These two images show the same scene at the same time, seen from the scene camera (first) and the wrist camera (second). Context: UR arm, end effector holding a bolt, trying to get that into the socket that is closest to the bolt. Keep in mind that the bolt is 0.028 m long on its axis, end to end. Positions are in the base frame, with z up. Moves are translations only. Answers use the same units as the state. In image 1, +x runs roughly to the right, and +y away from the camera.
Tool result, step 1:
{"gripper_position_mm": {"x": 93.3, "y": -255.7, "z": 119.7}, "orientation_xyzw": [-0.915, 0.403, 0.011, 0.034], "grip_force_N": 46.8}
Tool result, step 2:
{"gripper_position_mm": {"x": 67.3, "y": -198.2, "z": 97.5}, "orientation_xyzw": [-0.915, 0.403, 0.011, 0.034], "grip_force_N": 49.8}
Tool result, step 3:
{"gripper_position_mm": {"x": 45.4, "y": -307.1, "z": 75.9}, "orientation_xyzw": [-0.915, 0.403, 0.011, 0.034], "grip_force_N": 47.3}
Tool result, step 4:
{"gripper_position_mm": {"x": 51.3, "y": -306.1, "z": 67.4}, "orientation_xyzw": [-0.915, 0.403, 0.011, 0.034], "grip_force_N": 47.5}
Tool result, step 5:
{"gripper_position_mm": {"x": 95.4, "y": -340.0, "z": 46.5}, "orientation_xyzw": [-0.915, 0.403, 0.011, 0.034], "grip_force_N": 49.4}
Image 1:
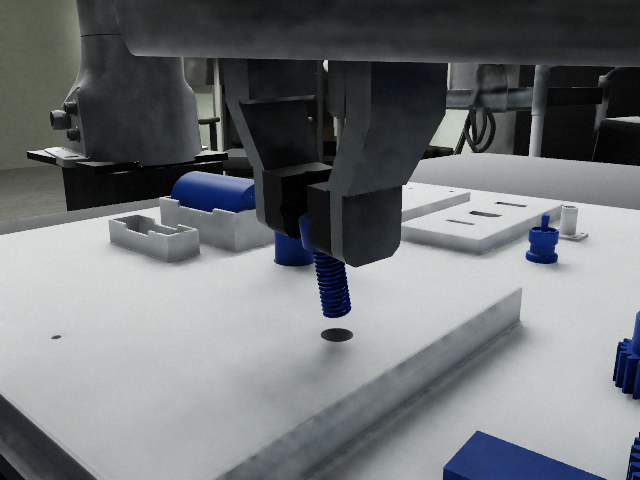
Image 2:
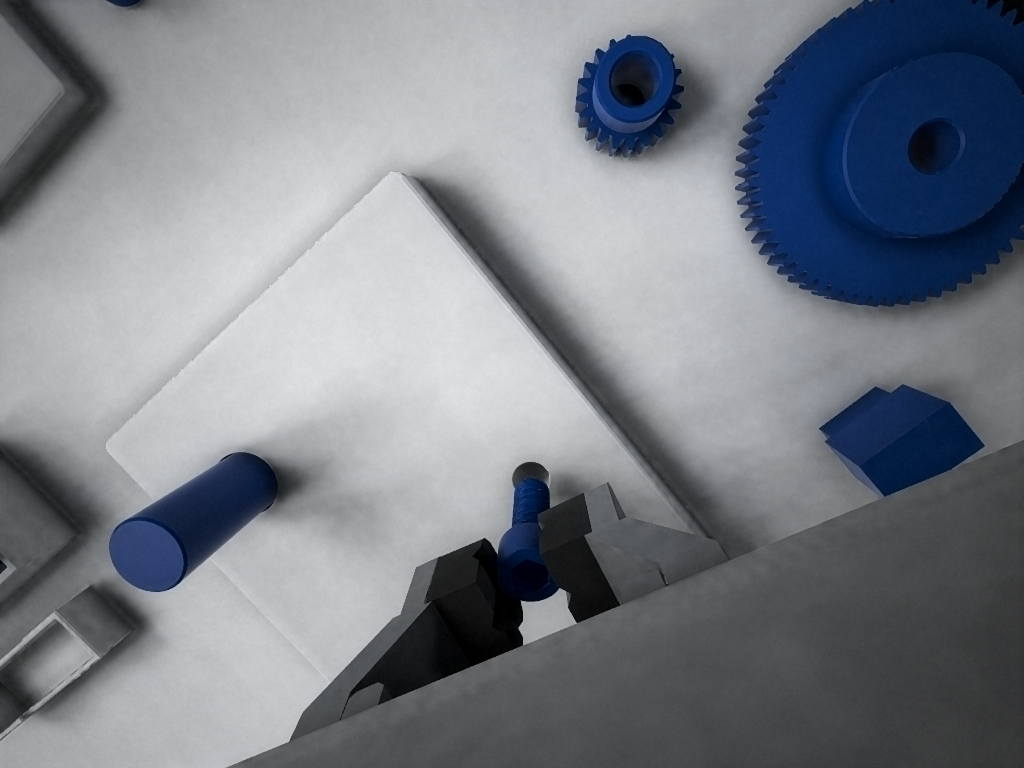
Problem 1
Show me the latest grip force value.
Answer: 49.4 N
